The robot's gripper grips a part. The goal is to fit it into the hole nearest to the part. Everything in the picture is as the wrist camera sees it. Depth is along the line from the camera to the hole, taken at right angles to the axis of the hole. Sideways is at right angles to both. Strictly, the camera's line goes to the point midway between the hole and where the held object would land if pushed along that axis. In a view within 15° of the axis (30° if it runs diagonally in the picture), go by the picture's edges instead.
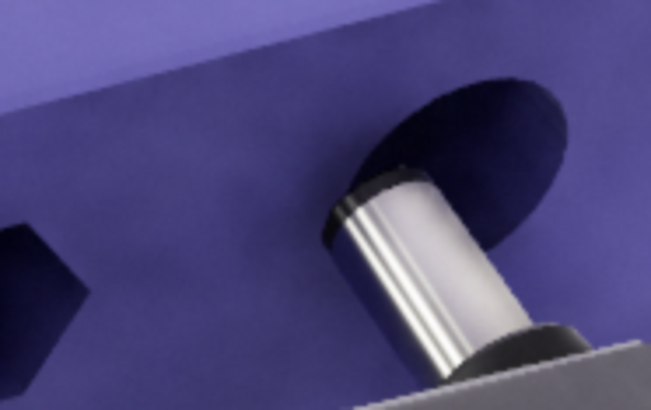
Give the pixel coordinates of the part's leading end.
x=371, y=205
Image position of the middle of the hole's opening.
x=455, y=183
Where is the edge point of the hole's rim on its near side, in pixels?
x=407, y=116
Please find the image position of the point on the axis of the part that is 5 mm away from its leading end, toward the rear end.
x=431, y=291
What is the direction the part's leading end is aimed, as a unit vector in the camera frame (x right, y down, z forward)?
[-0.52, -0.75, 0.42]
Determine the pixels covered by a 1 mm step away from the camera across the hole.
13.1
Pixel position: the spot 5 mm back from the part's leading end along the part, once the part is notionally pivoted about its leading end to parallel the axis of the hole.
x=428, y=281
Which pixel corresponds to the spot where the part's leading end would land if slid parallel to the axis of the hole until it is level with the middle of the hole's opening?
x=354, y=182
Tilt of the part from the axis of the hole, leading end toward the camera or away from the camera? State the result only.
Toward
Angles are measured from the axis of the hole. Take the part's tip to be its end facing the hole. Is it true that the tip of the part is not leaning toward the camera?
No
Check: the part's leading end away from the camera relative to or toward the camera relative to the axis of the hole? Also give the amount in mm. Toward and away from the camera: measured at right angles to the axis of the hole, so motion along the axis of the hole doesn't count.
Toward, 5 mm
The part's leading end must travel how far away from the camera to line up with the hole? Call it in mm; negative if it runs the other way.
5
